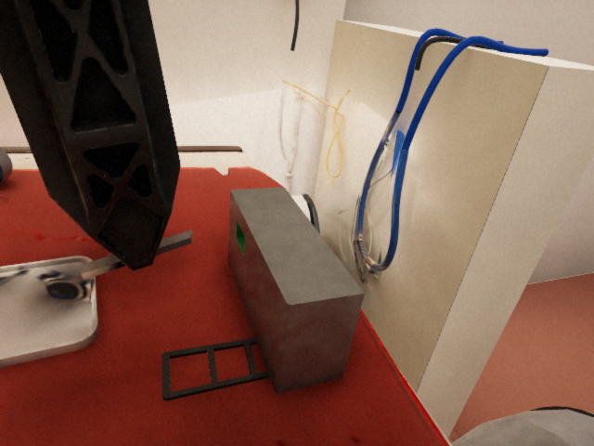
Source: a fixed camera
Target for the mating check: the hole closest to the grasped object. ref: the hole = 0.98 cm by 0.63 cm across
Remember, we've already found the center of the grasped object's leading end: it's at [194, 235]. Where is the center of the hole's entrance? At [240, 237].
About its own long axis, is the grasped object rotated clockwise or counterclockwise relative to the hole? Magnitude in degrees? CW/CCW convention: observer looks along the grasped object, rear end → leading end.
9.4° counterclockwise
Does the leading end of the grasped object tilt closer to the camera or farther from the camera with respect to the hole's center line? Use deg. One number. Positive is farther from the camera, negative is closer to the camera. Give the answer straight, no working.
0.8
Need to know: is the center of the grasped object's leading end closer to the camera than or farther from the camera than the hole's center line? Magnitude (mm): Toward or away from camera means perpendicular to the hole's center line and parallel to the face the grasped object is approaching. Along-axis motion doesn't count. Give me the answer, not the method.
4 mm farther
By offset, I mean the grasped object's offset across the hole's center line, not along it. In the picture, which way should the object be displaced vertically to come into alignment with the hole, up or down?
Down
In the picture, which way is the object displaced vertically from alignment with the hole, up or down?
Up
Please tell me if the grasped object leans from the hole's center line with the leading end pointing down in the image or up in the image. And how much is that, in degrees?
13.6° up
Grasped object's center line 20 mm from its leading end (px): [125, 257]
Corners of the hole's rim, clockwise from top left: [237, 220], [244, 237], [243, 254], [236, 237]
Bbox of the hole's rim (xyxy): [236, 220, 244, 254]
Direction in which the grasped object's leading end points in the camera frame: [0.88, -0.31, 0.37]
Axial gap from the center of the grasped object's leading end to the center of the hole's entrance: 13 mm
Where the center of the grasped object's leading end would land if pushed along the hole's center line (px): [237, 231]
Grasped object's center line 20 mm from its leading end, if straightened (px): [121, 241]
